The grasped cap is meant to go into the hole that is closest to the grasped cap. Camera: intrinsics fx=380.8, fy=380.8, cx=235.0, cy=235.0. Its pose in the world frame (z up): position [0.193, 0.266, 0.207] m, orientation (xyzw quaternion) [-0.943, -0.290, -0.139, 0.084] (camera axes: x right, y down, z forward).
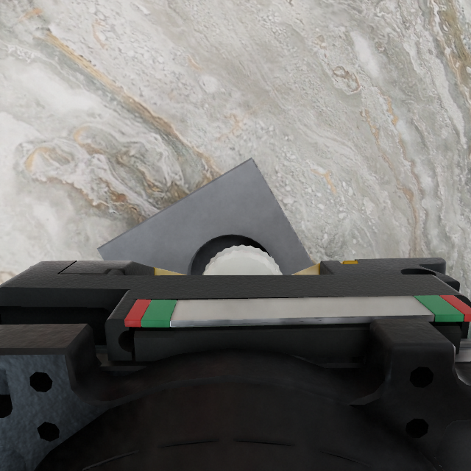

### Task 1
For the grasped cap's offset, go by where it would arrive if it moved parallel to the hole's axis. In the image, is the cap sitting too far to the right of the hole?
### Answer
Yes
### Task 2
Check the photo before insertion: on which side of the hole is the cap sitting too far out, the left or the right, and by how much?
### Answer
The right, 4 mm
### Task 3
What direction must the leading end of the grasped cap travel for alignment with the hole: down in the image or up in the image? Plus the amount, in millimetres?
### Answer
2 mm up
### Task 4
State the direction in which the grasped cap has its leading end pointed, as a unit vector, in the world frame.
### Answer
[0.23, 0.27, -0.94]
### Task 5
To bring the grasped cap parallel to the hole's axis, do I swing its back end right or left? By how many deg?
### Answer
1° right
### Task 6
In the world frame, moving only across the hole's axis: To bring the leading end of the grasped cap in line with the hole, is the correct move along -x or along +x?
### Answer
-x
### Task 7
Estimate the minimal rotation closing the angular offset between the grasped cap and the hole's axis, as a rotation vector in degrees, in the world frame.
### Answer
[0, 1, 0]
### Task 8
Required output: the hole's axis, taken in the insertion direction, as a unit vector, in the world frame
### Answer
[0.20, 0.28, -0.94]
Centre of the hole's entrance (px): (231, 280)
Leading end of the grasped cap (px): (242, 286)
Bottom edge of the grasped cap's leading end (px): (242, 327)
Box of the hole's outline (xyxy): [186, 234, 277, 325]
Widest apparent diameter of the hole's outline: 91 px
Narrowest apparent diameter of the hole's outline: 90 px
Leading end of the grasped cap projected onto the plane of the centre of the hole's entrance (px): (242, 285)
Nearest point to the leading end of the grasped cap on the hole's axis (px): (231, 280)
